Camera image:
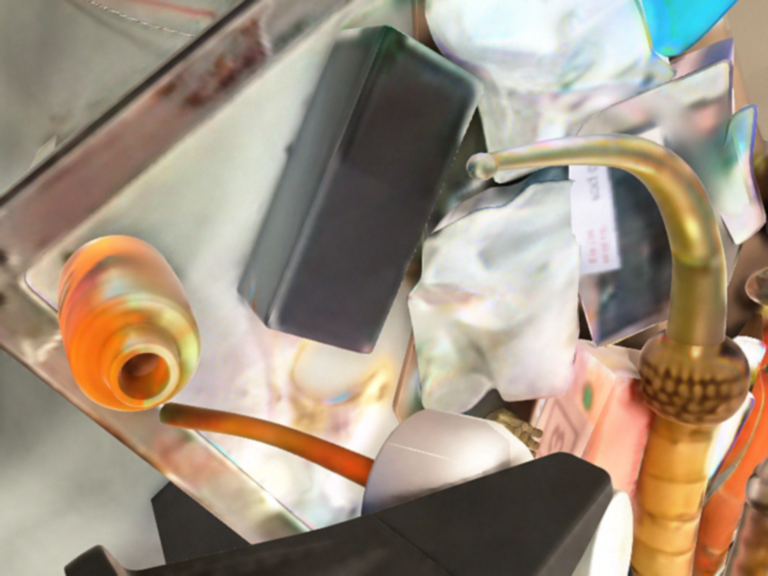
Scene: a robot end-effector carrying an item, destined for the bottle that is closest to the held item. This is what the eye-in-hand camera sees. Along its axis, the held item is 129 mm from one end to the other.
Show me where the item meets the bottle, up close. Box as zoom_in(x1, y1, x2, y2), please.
zoom_in(70, 300, 230, 460)
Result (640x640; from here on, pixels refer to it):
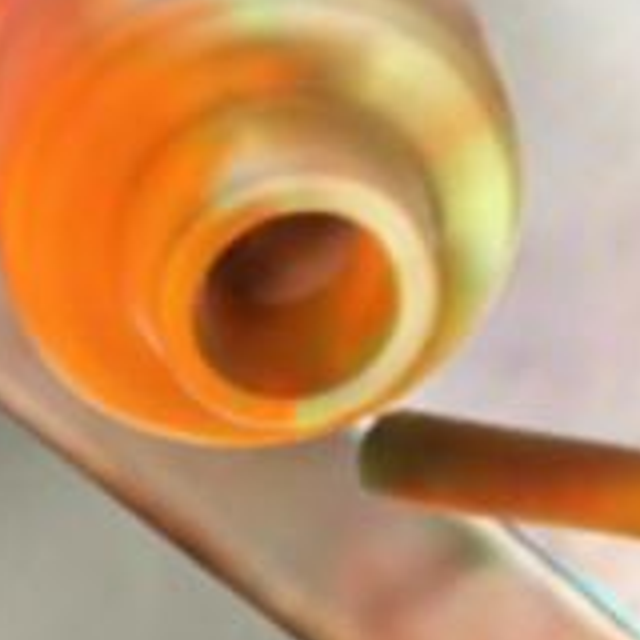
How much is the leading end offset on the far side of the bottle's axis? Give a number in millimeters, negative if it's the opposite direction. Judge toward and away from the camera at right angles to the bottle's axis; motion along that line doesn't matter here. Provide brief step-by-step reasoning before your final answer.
Leading end at (392, 453), bottle at (300, 303)
Gap along the axis ≈ 11.7 mm
Pushed straight in, it lands at (369, 387)
Its miss has a component of 101.7 px away from the camera
Scale that way ≈ 12.02 px/mm
Offset = 101.7 / 12.02 = 8.5 mm
Answer: 8.5
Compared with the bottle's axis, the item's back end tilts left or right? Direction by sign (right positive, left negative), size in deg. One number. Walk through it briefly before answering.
Leading end at (392, 453)
20 mm back along its center line: (565, 504)
If it were straight, that would be at (437, 584)
The difference has a component of 147.3 px right
At about 15.78 px/mm, that's 147.3 / 15.78 = 9.3 mm
Its back end leans asin(9.3 / 20) = 28° that way, so its leading end points left
Answer: 28
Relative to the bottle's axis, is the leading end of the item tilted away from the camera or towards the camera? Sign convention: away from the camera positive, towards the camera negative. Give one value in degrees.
3
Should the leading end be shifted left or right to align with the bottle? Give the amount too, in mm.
left, 2.8 mm
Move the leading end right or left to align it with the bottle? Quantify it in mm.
left, 2.8 mm
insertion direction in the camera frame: [-0.43, -0.27, 0.86]
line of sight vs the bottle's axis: 24°
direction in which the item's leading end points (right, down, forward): [-0.79, -0.06, 0.61]
